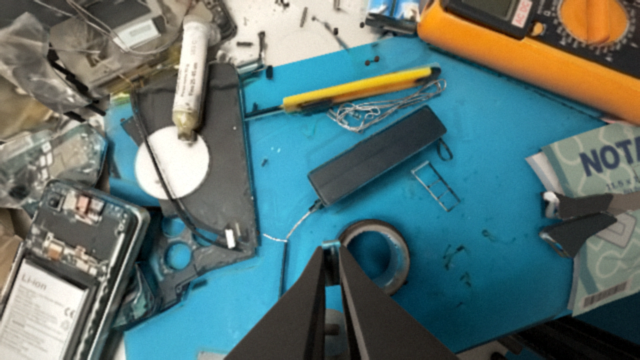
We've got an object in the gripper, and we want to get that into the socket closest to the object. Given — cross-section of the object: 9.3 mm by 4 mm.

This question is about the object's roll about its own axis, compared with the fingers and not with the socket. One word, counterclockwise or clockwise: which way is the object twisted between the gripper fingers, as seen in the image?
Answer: counterclockwise
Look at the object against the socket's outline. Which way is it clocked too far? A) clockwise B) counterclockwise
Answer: B
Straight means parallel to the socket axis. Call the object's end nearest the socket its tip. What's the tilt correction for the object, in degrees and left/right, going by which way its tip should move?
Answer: 3° left
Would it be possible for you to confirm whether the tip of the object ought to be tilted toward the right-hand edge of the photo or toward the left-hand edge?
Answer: It ought to be tilted toward the left-hand edge.
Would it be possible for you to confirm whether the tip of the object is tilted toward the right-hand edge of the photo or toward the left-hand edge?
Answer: It is tilted toward the right-hand edge.
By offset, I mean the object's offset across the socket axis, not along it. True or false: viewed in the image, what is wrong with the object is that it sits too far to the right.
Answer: True
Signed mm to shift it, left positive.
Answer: 2.2 mm
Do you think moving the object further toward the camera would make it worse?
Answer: No
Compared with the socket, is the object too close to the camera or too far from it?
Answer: Too far
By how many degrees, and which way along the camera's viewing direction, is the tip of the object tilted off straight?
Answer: 12° away from the camera
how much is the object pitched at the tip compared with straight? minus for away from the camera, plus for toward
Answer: -12°
